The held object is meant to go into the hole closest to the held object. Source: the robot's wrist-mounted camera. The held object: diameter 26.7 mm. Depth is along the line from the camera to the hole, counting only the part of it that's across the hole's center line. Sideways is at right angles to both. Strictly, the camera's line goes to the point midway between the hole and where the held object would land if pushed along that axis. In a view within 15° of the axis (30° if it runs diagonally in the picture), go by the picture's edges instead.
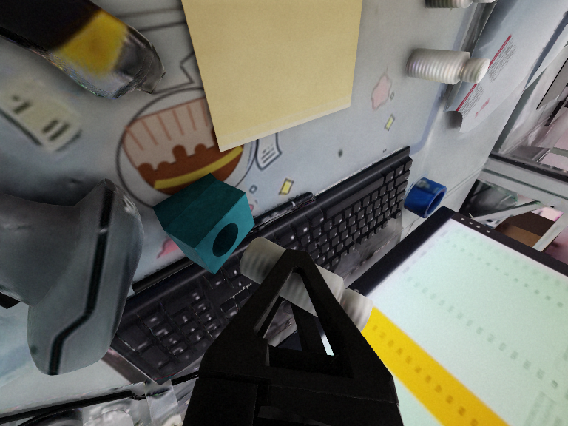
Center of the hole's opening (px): (226, 239)
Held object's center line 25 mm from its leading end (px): (283, 271)
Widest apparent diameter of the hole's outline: 38 px
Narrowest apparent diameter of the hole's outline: 19 px
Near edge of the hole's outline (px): (217, 234)
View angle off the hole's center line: 60°
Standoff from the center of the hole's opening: 27.5 mm
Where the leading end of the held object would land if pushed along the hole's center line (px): (218, 235)
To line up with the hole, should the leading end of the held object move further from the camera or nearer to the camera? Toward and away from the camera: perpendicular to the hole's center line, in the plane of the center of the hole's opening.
Further
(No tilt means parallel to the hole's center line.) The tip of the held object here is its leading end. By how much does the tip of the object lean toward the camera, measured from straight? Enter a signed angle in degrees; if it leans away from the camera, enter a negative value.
6°
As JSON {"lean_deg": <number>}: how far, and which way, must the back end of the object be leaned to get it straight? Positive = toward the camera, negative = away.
{"lean_deg": 6}
